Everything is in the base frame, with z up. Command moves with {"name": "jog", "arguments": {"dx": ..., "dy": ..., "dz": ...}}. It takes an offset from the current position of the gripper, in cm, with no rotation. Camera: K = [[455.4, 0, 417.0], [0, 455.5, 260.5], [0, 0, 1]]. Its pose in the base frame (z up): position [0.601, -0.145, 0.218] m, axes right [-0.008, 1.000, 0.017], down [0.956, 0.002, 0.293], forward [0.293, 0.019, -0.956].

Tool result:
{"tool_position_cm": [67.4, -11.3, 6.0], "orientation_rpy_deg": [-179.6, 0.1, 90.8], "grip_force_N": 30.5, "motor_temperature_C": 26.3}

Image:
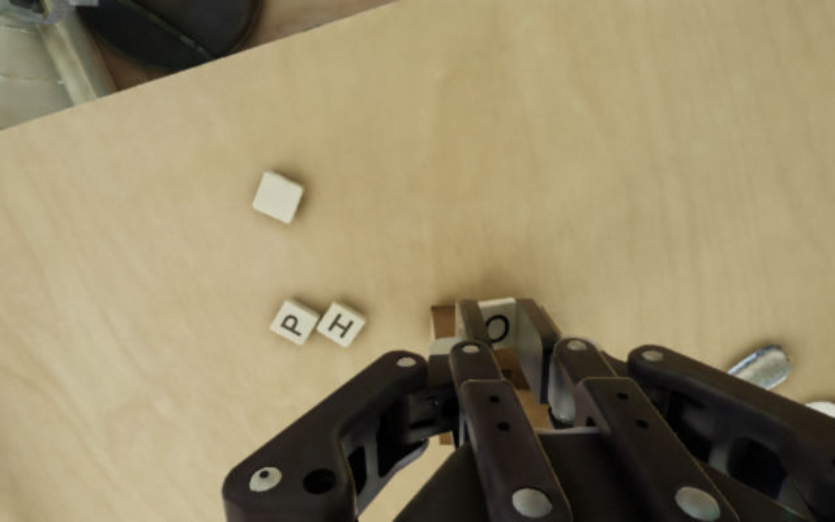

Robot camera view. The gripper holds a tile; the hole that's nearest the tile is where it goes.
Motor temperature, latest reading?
26.3 C
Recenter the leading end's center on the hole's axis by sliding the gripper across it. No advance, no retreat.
{"name": "jog", "arguments": {"dx": 0.0, "dy": -0.2, "dz": 0.4}}
